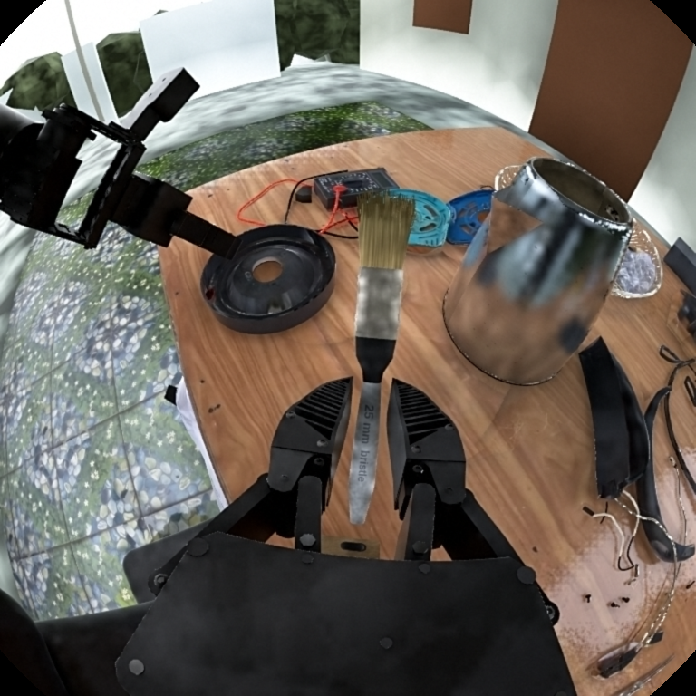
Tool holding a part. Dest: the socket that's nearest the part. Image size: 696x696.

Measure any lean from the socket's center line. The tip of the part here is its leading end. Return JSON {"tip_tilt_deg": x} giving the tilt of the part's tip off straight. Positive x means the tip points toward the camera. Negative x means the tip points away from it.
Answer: {"tip_tilt_deg": -12}
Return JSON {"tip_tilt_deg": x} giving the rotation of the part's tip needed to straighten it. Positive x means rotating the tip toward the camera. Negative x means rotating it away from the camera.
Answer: {"tip_tilt_deg": 12}
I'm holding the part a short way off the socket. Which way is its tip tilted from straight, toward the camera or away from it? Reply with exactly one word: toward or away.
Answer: away
